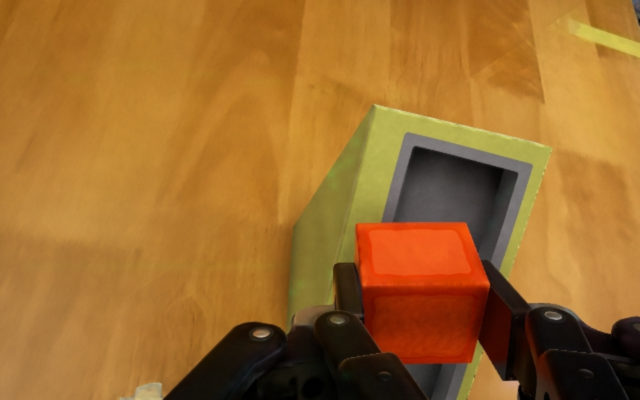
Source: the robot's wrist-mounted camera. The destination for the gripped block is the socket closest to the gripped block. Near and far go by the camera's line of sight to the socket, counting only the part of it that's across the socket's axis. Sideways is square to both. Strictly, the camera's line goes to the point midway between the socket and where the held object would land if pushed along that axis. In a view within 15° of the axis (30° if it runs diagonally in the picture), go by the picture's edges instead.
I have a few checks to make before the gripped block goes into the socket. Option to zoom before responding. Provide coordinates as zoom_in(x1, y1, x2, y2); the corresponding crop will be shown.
zoom_in(260, 50, 600, 390)
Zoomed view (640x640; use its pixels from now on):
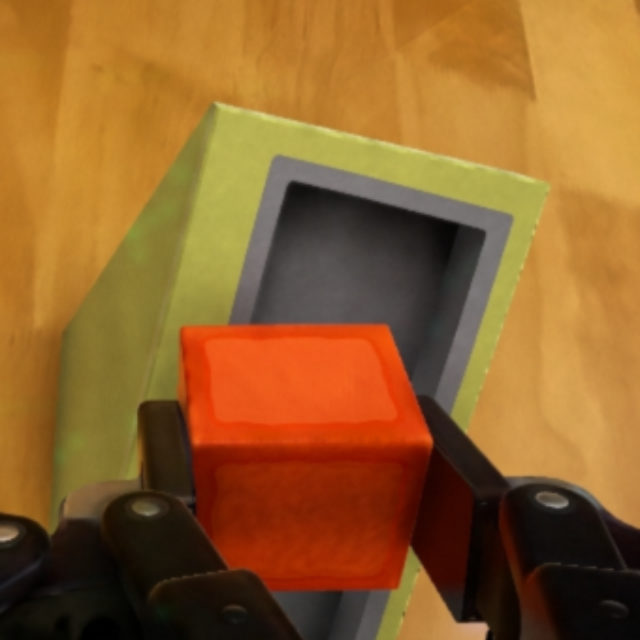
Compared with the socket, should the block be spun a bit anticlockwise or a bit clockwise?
clockwise
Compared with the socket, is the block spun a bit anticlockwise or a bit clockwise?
anticlockwise
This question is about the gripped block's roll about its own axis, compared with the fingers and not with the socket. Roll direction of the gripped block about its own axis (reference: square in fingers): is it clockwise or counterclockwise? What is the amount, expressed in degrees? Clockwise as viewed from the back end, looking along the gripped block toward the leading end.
Counterclockwise, 1°
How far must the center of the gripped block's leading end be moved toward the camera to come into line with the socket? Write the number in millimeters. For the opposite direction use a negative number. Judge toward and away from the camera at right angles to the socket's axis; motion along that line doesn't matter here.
3.3
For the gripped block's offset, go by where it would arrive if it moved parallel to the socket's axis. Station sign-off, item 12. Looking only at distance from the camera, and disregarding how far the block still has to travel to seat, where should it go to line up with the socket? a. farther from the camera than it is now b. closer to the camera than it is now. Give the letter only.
b
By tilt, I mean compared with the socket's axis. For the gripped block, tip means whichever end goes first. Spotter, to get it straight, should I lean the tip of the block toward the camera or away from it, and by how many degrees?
Away from the camera, 24°
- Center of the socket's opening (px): (359, 302)
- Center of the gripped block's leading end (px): (274, 399)
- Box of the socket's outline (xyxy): [235, 179, 490, 419]
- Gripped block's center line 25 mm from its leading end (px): (298, 505)
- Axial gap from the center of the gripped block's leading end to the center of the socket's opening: 21.7 mm
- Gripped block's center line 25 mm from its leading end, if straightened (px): (290, 453)
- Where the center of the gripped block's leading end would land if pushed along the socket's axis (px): (264, 364)
